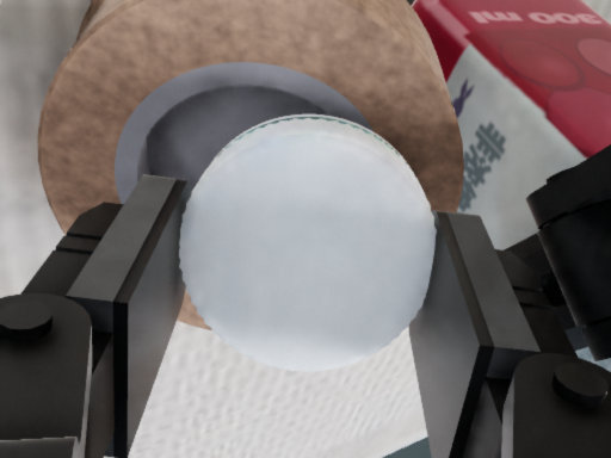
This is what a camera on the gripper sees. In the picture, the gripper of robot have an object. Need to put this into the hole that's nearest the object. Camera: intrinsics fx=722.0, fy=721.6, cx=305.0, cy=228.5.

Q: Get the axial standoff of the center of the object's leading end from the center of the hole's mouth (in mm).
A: 12.0 mm

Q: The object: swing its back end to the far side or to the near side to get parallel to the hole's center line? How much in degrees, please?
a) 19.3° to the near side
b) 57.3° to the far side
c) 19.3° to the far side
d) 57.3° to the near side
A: c

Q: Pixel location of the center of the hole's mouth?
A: (251, 188)

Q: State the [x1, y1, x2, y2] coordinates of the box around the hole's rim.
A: [137, 85, 363, 274]

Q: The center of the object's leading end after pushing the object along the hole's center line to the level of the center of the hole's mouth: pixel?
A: (310, 190)

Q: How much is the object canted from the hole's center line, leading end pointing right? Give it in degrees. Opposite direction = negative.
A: 1.7

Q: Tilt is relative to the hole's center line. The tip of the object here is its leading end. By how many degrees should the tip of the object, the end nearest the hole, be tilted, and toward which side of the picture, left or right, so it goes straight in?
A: 1.7° to the left

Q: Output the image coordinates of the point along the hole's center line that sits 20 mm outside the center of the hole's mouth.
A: (241, 261)

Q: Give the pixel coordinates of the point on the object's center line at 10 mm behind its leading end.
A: (308, 251)

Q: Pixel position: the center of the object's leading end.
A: (309, 231)

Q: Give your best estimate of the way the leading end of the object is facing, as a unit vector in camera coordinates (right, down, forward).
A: [0.02, -0.30, 0.95]
